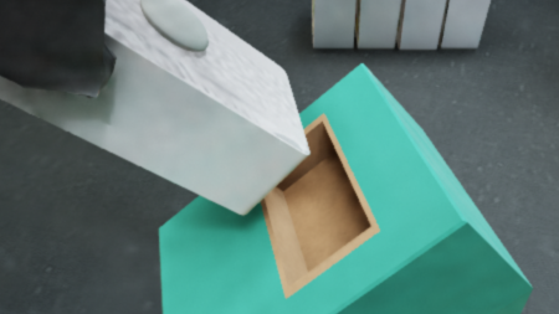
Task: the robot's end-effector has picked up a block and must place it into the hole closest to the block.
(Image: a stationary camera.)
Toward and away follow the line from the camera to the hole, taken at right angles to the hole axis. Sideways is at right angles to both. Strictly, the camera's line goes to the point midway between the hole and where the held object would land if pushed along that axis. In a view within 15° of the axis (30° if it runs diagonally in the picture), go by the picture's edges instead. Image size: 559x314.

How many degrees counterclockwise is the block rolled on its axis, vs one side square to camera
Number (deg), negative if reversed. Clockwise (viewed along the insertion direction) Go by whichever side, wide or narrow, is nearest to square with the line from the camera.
-27
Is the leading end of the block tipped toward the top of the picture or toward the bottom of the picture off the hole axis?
up
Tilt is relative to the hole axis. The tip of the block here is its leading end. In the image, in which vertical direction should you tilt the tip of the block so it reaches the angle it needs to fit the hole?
Down
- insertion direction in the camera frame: [0.60, 0.54, 0.59]
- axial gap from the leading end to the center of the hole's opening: 9 mm
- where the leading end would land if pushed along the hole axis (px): [290, 156]
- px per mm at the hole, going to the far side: 2.8
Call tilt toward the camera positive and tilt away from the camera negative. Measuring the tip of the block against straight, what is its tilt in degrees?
+5°
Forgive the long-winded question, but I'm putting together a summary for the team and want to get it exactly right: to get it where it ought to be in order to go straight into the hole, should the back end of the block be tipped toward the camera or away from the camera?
Toward
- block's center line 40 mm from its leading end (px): [121, 50]
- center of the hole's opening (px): [306, 196]
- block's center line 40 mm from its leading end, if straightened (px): [139, 34]
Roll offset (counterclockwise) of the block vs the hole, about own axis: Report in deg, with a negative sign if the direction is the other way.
-3
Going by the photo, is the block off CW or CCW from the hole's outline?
It's off 3° CW.
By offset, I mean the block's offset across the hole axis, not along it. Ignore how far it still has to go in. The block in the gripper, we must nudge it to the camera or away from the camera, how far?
To the camera, 14 mm.
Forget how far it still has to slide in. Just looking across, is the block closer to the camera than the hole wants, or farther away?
farther away
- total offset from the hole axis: 15 mm
